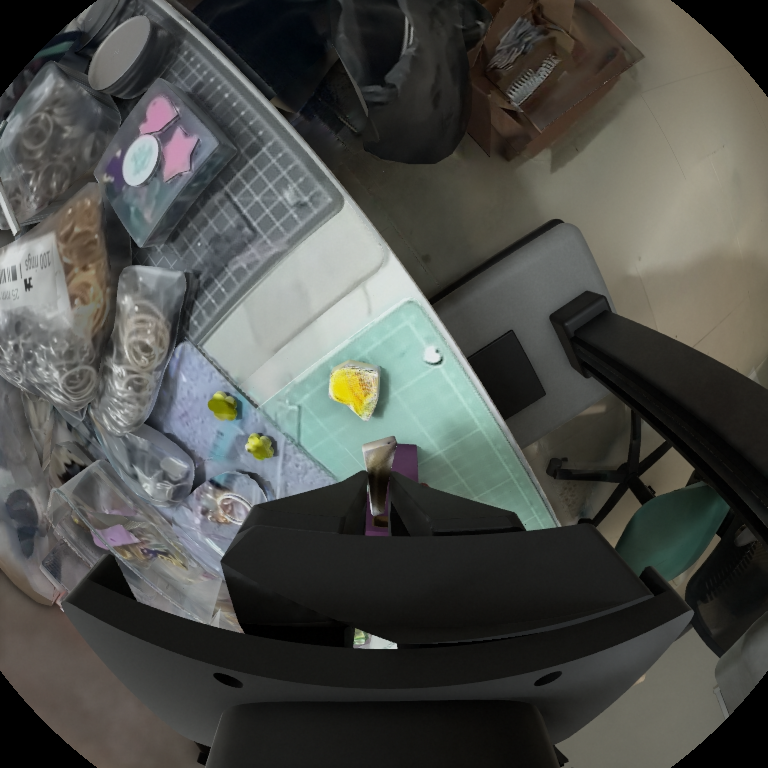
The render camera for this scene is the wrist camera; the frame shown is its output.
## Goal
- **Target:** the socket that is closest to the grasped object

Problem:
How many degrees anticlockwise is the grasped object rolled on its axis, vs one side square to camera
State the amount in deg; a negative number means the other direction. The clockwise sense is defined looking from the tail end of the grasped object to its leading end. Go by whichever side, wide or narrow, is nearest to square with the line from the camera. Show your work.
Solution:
Across its leading end, its midline runs from (371, 512) to (383, 510)
Square to the camera, that would run from (370, 511) to (383, 512)
So it's rolled about 15° anticlockwise
Answer: 15
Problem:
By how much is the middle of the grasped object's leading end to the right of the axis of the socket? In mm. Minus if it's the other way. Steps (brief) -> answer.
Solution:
Leading end at (377, 511), socket at (385, 521)
Gap along the axis ≈ 4.7 mm
Pushed straight in, it lands at (377, 518)
Its miss has a component of 8.2 px to the left
Scale that way ≈ 2.17 px/mm
Offset = 8.2 / 2.17 = 3.8 mm
Answer: -3.8
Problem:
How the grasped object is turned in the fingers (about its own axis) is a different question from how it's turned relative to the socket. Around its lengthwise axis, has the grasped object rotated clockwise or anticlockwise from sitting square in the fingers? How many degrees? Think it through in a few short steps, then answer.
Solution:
Across its leading end, its midline runs from (371, 512) to (383, 510)
Square in the fingers, that would run from (370, 511) to (383, 512)
So it's rolled about 14° anticlockwise
Answer: 14° anticlockwise
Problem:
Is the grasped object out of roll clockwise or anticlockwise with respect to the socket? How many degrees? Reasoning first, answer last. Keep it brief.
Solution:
Across its leading end, its midline runs from (371, 512) to (383, 510)
Matched to the socket, that would run from (370, 511) to (383, 512)
So it's rolled about 18° anticlockwise
Answer: 18° anticlockwise
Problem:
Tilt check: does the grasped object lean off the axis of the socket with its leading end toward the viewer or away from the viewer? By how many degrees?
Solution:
7° away
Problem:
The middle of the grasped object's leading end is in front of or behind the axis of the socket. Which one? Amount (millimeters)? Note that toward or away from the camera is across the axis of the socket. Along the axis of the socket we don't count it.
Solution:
1.7 mm behind
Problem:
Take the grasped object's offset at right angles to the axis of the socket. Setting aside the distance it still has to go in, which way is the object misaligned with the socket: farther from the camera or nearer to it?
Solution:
Farther
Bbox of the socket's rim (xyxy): [373, 516, 396, 527]
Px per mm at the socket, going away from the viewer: 1.5
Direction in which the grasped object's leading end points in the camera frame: [-0.04, 0.86, 0.50]
